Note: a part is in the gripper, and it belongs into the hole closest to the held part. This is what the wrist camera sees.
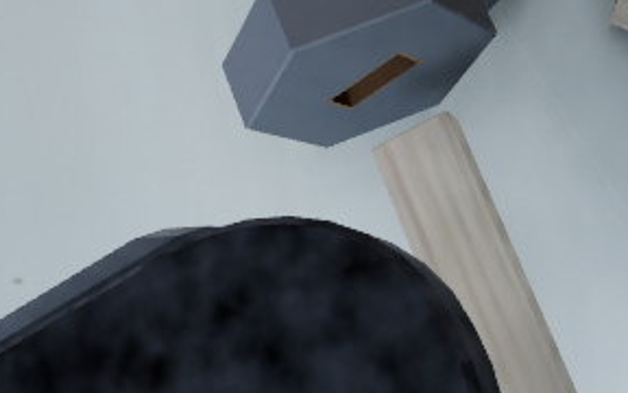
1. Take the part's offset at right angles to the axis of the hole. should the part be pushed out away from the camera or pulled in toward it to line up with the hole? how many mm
pushed out away from the camera, 2.0 mm

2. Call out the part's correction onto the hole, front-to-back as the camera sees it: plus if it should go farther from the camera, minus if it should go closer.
+2.0 mm

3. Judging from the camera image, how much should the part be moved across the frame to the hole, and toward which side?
3.2 mm toward the left

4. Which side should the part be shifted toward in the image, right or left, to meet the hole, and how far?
Left, 3.2 mm

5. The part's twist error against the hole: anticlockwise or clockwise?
The twist error is clockwise.

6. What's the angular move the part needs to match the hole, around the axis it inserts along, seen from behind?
11 degrees counterclockwise

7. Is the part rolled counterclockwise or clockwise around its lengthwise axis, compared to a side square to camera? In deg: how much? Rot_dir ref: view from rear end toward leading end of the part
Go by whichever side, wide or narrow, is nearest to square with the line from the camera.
13° counterclockwise
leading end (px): (414, 133)
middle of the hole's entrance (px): (374, 81)
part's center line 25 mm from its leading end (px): (461, 245)
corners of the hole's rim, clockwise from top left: (330, 100), (397, 54), (418, 62), (352, 107)
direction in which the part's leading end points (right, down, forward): [-0.38, -0.87, 0.32]

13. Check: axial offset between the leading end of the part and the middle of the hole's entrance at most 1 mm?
no
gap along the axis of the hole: 14.8 mm
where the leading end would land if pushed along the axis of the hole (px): (387, 71)
